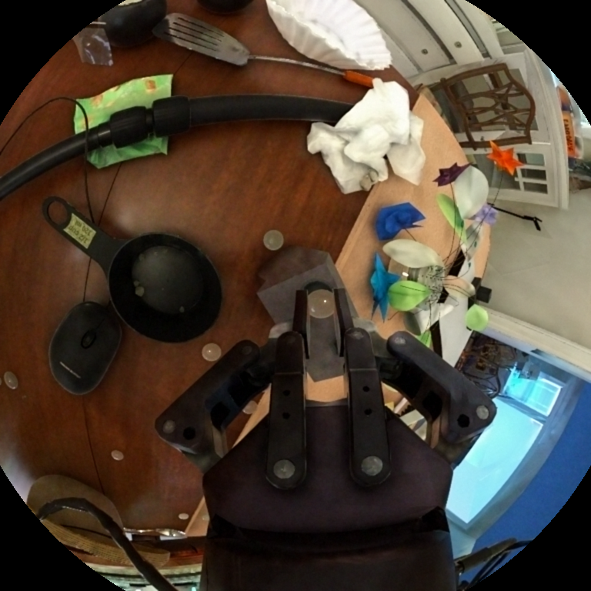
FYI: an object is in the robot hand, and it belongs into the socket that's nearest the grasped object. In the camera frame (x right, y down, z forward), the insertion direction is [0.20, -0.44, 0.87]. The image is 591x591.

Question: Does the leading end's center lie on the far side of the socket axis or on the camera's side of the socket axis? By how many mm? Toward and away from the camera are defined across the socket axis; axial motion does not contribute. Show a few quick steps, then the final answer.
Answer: Leading end at (321, 300), socket at (317, 294)
Gap along the axis ≈ 20.1 mm
Pushed straight in, it lands at (324, 287)
Its miss has a component of 9.4 px towards the camera
Scale that way ≈ 1.28 px/mm
Offset = 9.4 / 1.28 = 7.3 mm
Answer: Camera's side, 7.3 mm
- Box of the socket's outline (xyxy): [302, 281, 332, 308]
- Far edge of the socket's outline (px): (313, 307)
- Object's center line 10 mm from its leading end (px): (321, 310)
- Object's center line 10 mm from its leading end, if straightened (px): (319, 308)
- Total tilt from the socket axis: 12 deg
